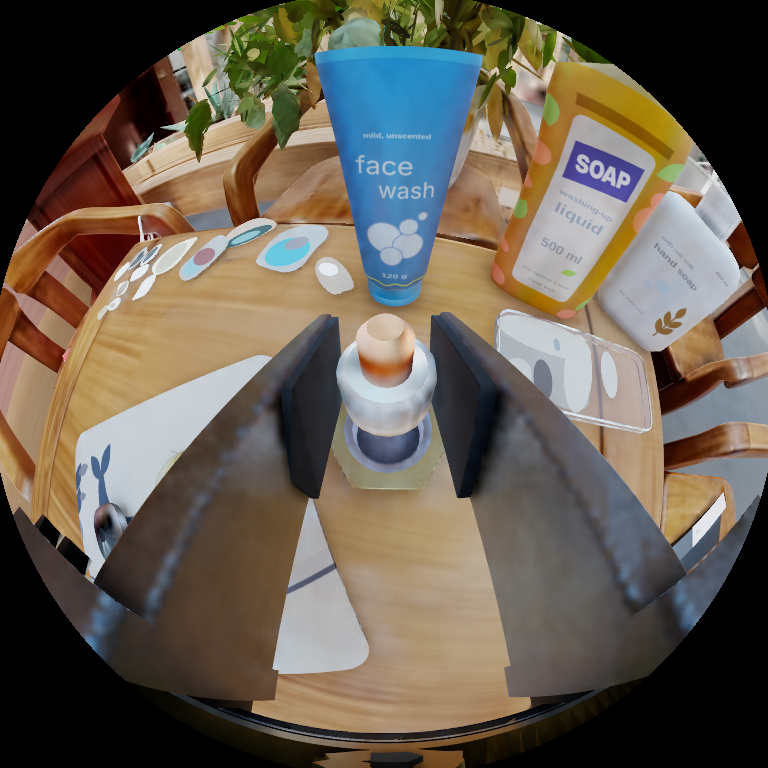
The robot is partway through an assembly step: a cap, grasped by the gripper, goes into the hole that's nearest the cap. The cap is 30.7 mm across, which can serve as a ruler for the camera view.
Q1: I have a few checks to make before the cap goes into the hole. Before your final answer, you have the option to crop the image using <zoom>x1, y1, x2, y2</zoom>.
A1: <zoom>270, 280, 520, 530</zoom>
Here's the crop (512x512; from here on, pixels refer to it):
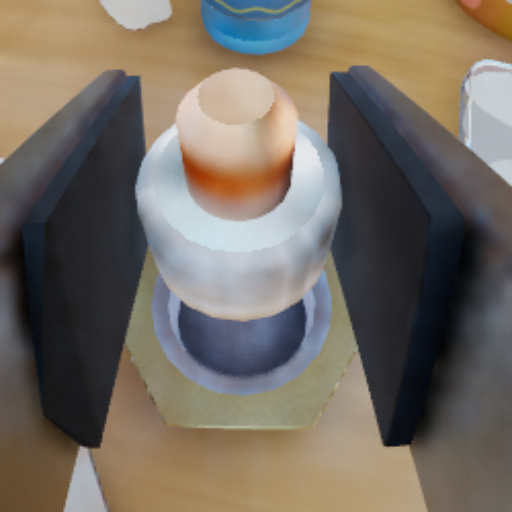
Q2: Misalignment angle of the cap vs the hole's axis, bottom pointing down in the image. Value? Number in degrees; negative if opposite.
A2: 8.7
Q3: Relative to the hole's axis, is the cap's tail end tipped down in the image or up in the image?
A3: up
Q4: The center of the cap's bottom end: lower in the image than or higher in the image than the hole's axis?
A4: higher
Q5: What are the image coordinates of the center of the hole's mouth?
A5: (241, 304)
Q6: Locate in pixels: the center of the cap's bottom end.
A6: (240, 236)
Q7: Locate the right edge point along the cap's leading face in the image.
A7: (329, 235)
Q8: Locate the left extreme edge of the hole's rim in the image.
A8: (168, 304)
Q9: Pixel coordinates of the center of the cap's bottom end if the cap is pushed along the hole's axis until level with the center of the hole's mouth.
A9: (242, 282)
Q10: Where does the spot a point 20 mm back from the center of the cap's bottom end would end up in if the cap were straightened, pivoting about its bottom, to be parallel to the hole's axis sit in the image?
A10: (239, 189)
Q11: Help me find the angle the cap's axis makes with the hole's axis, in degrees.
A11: 8.7
